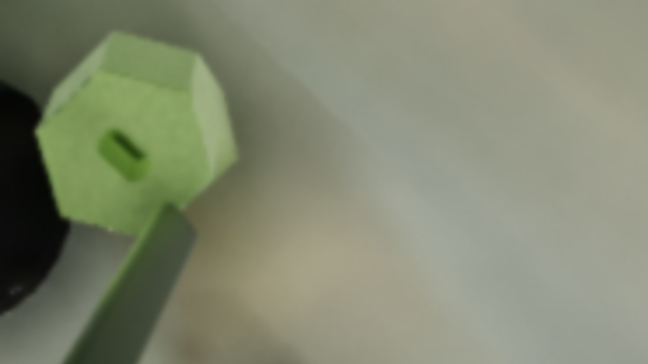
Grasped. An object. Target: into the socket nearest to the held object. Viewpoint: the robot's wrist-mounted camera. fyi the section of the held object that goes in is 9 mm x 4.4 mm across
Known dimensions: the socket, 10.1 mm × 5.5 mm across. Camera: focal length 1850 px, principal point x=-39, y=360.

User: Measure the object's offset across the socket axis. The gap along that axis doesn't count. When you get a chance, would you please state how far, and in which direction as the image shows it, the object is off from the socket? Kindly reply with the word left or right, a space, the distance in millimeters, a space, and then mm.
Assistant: right 11.4 mm

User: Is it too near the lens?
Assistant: No

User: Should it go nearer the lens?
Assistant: Yes

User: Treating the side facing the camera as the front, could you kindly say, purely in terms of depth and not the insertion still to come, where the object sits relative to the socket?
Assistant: Behind it

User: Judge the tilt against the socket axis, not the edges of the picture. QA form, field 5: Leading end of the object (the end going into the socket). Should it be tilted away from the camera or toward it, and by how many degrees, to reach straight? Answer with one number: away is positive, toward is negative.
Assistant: -5°

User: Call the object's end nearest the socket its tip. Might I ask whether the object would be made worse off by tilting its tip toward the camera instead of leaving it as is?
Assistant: No

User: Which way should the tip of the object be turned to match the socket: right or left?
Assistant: Left

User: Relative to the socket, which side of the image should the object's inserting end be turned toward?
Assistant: Left

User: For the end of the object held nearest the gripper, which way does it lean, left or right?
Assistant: left
